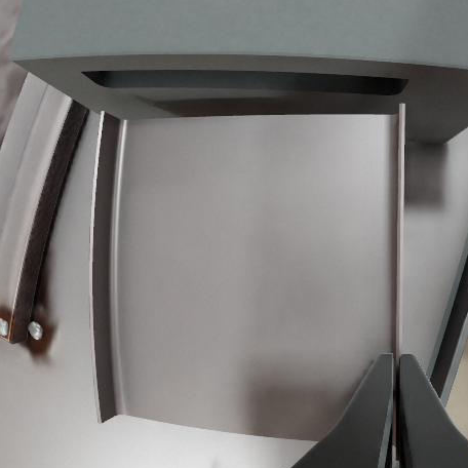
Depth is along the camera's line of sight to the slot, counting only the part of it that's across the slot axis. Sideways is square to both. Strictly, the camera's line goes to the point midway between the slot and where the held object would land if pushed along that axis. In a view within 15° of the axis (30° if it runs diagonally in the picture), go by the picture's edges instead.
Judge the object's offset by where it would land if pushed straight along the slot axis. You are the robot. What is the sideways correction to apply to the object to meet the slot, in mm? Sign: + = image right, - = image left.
-2 mm
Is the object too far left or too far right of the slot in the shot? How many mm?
Right, 2 mm
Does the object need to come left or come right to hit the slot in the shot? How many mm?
Left, 2 mm
